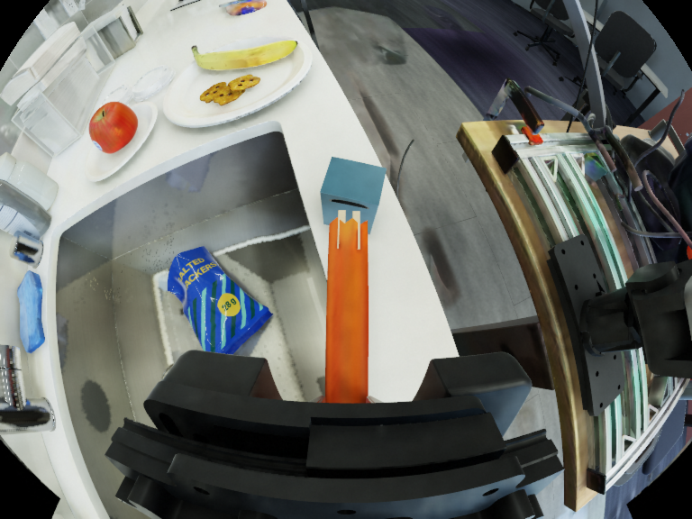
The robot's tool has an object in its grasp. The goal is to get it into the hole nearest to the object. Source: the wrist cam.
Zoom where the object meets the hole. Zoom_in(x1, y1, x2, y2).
zoom_in(280, 160, 510, 390)
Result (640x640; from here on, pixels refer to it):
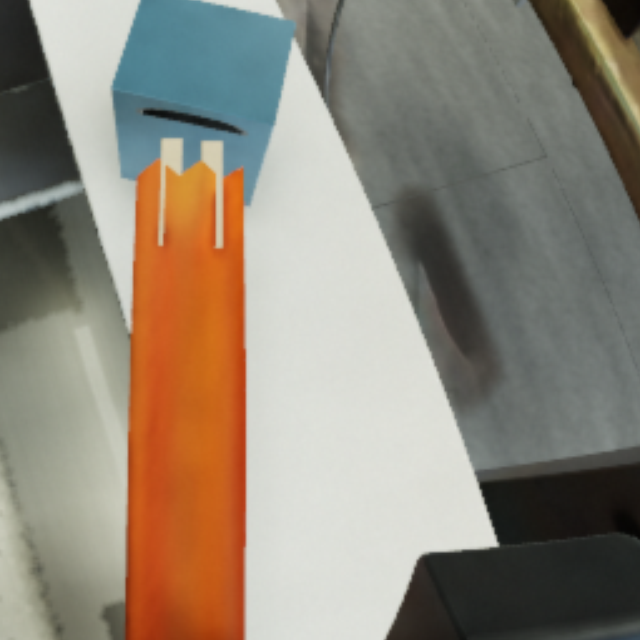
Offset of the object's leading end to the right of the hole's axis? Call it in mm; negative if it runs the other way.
1.4
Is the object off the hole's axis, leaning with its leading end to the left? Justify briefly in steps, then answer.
Leading end at [191, 141]
50 mm back along its center line: [189, 342]
If it were straight, that would be at [141, 336]
The difference has a component of 47.9 px to the right
At about 4.47 px/mm, that's 47.9 / 4.47 = 10.7 mm
Its back end leans asin(10.7 / 50) = 12° that way, so its leading end points to the left
Final answer: yes
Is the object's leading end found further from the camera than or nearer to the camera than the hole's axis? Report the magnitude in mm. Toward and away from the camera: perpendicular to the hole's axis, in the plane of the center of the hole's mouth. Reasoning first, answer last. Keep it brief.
Leading end at [191, 141], hole at [192, 119]
Gap along the axis ≈ 10.9 mm
Pushed straight in, it lands at [201, 104]
Its miss has a component of 16.7 px nearer to the camera
Scale that way ≈ 1.88 px/mm
Offset = 16.7 / 1.88 = 8.9 mm
Final answer: 8.9 mm nearer
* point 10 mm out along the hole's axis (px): [183, 152]
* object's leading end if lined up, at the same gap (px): [182, 155]
